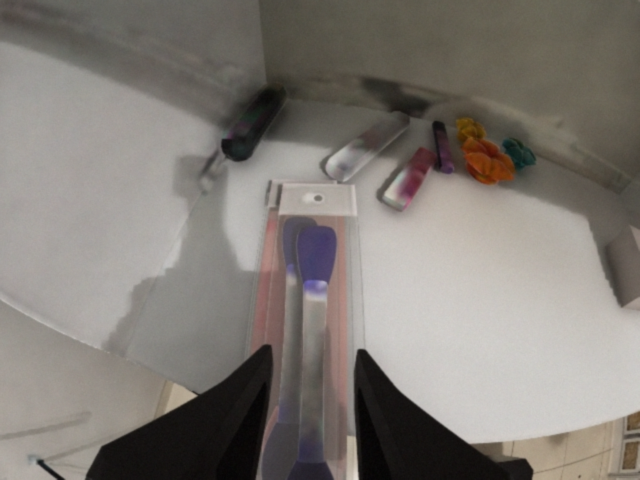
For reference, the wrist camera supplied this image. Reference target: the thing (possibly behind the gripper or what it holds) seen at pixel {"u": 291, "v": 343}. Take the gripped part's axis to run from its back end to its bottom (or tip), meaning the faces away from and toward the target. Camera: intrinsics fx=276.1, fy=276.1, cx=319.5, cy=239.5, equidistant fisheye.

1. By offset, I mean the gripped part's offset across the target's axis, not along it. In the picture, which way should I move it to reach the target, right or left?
left
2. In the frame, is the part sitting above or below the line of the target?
Below
